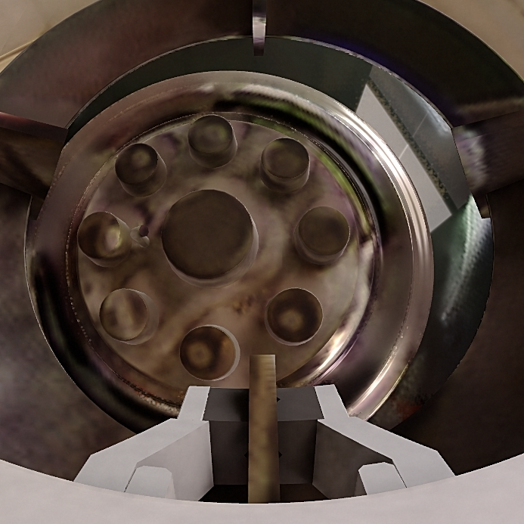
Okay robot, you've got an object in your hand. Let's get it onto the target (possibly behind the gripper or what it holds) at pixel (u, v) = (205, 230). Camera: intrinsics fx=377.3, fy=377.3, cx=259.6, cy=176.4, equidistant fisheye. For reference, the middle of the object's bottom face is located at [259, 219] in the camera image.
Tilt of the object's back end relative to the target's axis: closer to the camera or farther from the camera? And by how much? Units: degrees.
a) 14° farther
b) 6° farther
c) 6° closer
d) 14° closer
b

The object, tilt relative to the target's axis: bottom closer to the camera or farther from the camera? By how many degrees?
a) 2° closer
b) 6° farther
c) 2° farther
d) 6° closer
d

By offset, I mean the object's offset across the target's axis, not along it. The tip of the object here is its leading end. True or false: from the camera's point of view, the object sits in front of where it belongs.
True

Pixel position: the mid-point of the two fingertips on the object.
[261, 409]

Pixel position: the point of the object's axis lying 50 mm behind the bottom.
[260, 141]

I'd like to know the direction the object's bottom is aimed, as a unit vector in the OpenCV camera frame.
[0.00, 0.54, 0.84]

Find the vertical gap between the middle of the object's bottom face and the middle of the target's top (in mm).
15.2 mm

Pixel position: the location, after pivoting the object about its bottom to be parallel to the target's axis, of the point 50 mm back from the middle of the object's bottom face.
[258, 158]

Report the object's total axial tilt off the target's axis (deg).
6°
